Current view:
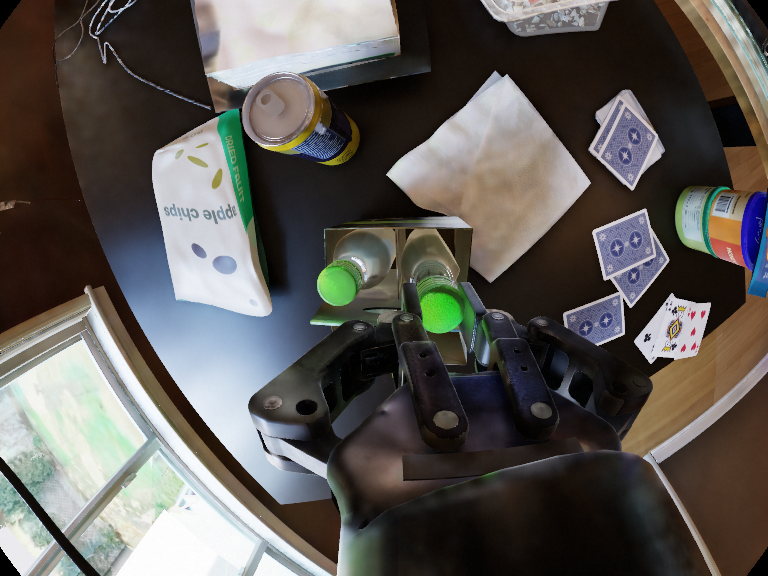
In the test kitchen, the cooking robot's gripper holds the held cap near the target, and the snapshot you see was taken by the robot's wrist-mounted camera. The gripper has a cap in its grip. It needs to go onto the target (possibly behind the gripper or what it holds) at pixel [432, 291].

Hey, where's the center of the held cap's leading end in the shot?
(435, 298)

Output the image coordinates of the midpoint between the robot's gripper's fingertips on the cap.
(435, 298)

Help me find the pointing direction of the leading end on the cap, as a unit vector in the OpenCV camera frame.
[-0.01, -0.32, 0.95]

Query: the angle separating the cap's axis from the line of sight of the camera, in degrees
23 degrees

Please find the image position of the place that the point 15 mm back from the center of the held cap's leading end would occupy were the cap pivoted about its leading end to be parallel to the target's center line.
(436, 307)

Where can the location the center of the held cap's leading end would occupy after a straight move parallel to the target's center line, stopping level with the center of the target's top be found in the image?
(434, 290)

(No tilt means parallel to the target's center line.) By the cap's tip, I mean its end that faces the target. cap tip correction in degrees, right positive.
7

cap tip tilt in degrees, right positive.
-7

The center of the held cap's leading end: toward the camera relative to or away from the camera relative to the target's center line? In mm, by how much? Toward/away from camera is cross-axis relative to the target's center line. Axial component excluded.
Toward, 0.9 mm

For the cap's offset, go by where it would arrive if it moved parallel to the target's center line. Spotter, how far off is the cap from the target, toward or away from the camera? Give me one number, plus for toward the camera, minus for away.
+0.9 mm

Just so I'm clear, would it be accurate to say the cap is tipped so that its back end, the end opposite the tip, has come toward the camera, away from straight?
No

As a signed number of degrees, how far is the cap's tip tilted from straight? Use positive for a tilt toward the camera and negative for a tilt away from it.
+3°

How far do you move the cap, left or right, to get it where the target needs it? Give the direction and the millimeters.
1.6 mm left

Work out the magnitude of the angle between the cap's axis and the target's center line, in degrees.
8 degrees
